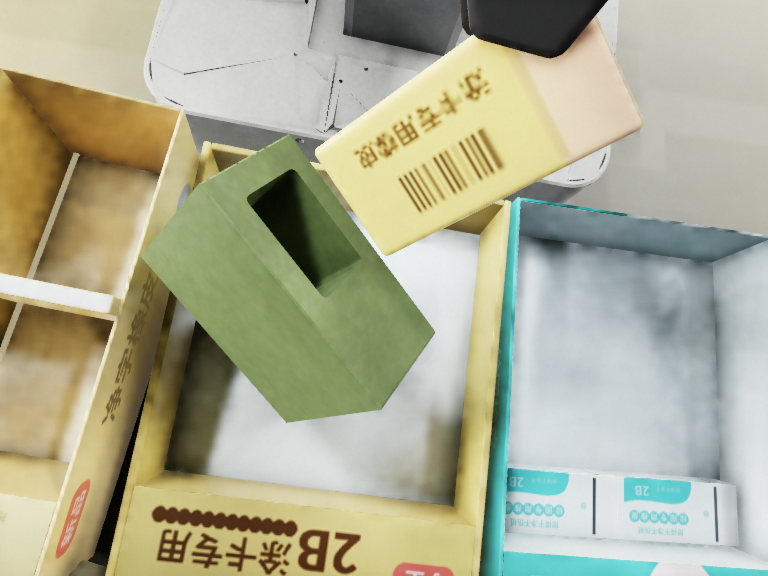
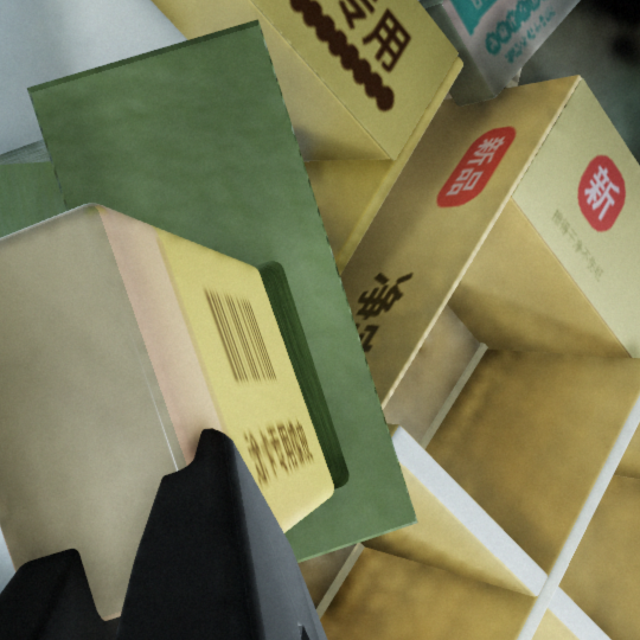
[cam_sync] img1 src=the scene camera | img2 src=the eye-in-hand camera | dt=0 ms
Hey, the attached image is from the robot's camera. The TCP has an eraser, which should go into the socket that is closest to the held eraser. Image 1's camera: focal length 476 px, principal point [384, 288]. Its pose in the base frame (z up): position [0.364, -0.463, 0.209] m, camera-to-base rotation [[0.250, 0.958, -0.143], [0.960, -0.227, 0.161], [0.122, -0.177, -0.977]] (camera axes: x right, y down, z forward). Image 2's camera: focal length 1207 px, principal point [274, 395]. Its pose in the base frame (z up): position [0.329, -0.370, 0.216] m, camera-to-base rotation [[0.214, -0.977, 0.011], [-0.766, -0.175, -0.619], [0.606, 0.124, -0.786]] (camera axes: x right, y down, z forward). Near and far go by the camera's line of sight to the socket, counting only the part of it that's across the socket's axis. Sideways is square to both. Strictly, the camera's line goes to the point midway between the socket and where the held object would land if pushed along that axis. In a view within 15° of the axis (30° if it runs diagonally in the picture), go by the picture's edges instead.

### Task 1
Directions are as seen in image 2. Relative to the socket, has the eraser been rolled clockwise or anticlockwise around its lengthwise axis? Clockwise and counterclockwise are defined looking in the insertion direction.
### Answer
anticlockwise

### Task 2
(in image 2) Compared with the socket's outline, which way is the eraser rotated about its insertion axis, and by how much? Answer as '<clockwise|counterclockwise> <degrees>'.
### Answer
counterclockwise 2

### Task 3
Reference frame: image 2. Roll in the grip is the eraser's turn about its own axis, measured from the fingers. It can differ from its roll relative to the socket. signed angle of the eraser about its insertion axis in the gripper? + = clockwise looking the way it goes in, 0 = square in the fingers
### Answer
-2°
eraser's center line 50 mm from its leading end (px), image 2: [75, 421]
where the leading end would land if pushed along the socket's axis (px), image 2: [229, 398]
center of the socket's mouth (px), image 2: [250, 392]

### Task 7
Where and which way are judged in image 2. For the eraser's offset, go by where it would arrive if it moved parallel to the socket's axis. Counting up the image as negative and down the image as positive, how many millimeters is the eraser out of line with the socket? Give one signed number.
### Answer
+0.7 mm
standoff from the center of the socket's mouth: 18.2 mm
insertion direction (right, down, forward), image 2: [-0.09, -0.01, 1.00]
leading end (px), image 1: [360, 196]
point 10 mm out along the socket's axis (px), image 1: [331, 216]

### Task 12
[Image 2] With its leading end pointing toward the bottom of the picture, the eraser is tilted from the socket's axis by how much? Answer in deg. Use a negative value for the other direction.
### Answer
-1

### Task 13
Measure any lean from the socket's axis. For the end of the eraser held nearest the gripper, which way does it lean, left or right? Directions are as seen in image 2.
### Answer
left

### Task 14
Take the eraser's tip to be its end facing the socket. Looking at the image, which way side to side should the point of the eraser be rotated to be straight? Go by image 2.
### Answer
Left
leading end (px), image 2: [237, 399]

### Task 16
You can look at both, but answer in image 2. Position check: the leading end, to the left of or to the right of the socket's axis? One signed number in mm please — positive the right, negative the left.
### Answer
-2.6

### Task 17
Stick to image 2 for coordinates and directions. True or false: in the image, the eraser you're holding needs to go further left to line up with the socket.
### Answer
False
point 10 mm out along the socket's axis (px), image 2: [256, 392]
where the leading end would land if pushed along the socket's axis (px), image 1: [315, 227]
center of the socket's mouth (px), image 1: [308, 232]
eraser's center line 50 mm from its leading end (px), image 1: [596, 52]
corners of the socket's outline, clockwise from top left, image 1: [244, 197], [293, 167], [364, 261], [325, 300]
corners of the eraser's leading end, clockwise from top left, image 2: [138, 307], [257, 262], [339, 494], [217, 535]
